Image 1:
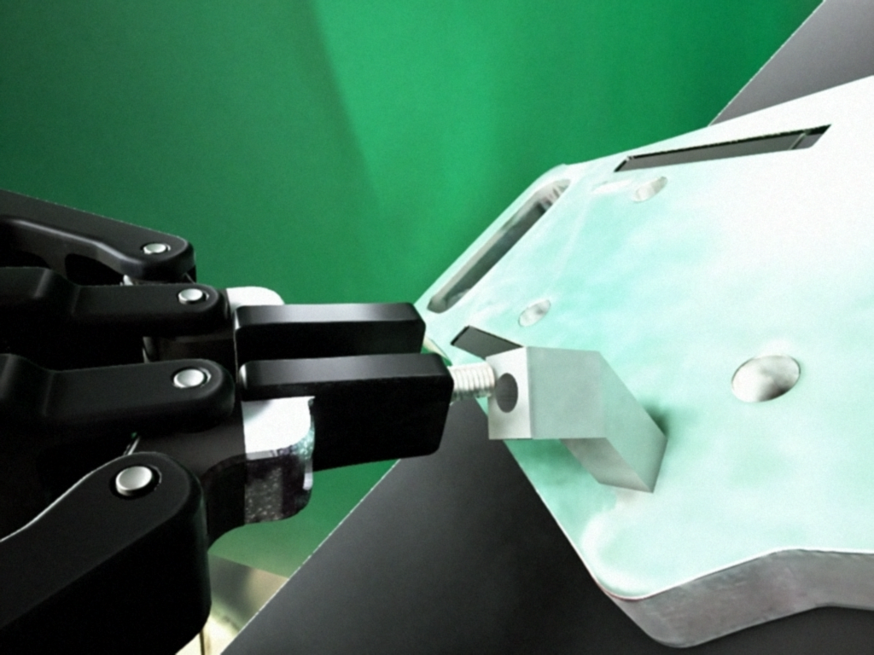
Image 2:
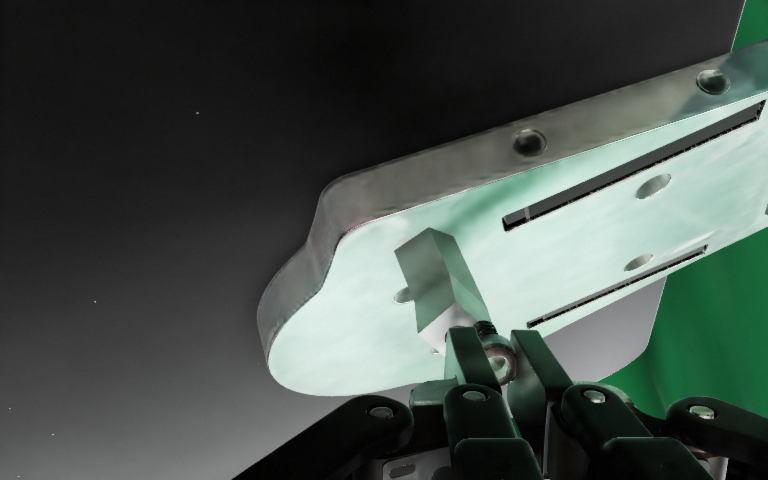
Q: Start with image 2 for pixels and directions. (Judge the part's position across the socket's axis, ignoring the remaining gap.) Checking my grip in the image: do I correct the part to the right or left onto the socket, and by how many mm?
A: Left, 7.3 mm

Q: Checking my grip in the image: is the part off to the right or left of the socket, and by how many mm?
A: Right, 7.3 mm

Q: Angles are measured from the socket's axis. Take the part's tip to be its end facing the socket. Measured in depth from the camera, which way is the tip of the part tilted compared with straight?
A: Away from the camera

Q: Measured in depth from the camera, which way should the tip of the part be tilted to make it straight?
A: Toward the camera

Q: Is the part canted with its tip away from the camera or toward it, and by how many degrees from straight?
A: Tip away from the camera, 10°
